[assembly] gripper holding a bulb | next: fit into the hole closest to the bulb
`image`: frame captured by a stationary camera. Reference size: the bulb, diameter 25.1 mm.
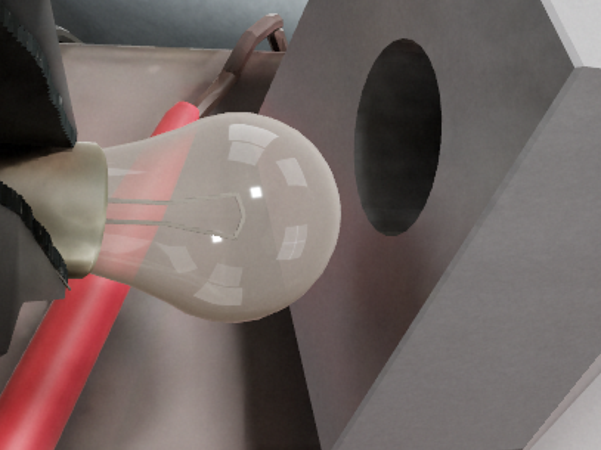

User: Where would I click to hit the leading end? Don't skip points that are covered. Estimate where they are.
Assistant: [332, 219]
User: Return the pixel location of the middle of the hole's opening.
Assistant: [394, 136]
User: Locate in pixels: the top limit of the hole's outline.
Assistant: [400, 38]
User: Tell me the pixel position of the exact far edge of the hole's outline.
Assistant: [354, 137]
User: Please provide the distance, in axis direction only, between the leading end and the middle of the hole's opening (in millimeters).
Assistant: 7.6 mm
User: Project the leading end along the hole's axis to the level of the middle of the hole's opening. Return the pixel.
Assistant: [386, 221]
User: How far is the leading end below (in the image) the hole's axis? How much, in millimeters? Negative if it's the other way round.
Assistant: 11.0
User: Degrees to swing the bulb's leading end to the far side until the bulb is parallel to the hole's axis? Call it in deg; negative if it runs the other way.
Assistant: 1
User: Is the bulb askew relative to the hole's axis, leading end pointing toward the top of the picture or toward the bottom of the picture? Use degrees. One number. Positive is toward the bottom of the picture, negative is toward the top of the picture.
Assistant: 1
